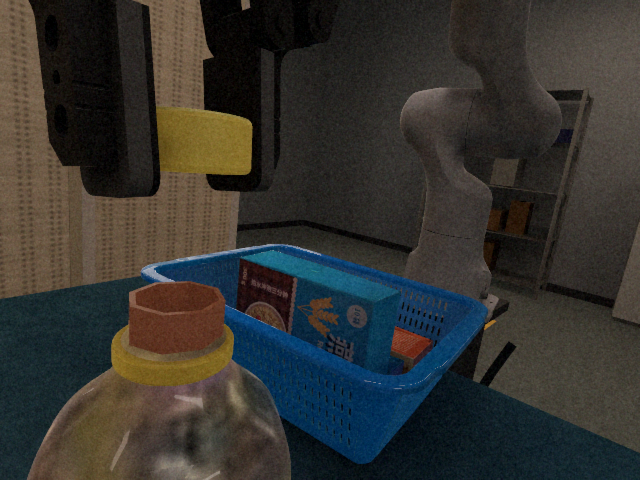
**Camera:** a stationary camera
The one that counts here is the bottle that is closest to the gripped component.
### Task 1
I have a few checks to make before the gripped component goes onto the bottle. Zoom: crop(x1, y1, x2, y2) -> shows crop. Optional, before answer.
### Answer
crop(0, 80, 310, 390)
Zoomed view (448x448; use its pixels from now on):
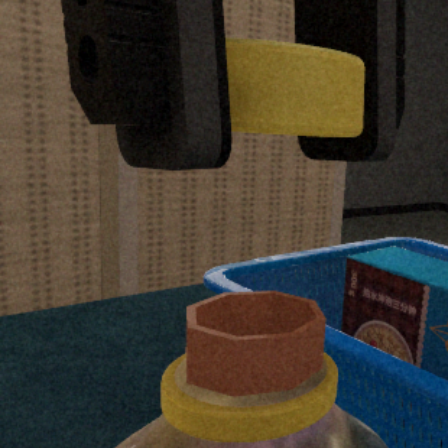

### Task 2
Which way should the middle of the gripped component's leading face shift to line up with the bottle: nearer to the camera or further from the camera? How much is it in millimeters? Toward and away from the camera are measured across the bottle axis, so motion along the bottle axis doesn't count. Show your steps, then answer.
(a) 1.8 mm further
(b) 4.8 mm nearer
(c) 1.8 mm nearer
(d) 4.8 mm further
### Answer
Lower end at [277, 132], bottle at [256, 312]
Gap along the axis ≈ 31.8 mm
Pushed straight on, it lands at [269, 303]
Its miss has a component of 9.6 px further from the camera
Scale that way ≈ 1.98 px/mm
Offset = 9.6 / 1.98 = 4.8 mm
Answer: b

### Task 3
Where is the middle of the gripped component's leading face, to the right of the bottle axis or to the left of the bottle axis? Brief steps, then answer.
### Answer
Lower end at [277, 132], bottle at [256, 312]
Gap along the axis ≈ 31.8 mm
Pushed straight on, it lands at [269, 303]
Its miss has a component of 12.2 px to the right
Scale that way ≈ 5.8 px/mm
Offset = 12.2 / 5.8 = 2.1 mm
Answer: right

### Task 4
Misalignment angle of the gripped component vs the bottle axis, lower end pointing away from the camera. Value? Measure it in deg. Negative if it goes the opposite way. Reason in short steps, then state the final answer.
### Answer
If it were straight, the gripped component would be seen about 86° from end-on
It's seen about 88° from end-on
Its upper end leans 88 - 86 = 2° further from the camera, so its lower end points nearer to the camera
Answer: -2

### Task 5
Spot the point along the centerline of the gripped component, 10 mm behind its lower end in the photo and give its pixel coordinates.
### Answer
[278, 73]

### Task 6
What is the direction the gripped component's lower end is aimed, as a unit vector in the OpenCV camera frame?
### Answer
[-0.07, 0.98, 0.18]

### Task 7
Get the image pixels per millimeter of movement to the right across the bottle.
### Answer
6.0

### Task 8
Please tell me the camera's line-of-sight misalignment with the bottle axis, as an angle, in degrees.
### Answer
68

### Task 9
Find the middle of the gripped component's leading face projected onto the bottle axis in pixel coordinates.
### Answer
[264, 132]

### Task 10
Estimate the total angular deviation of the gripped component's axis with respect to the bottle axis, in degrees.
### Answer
3
